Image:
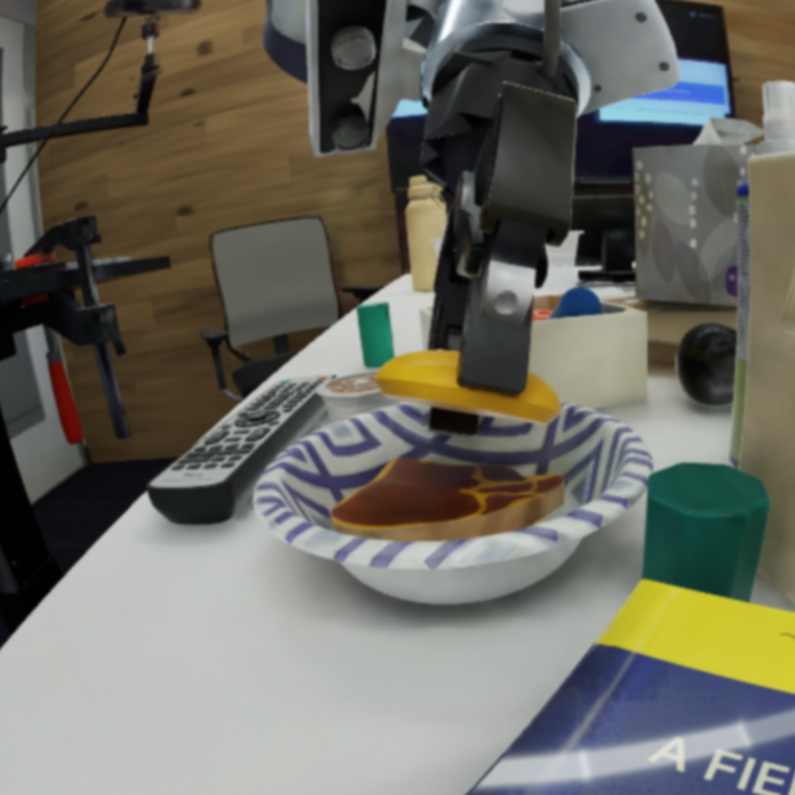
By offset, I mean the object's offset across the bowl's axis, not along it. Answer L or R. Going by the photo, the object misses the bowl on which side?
R
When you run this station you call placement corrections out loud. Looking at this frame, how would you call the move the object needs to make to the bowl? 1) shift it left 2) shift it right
1
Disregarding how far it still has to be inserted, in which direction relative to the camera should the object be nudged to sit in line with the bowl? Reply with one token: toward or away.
toward
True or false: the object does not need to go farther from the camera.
True
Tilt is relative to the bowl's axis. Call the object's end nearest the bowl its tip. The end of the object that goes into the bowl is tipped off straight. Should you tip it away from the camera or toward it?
away
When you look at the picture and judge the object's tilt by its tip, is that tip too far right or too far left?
The tip is too far left.
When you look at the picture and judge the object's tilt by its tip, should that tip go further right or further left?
The tip should go further right.
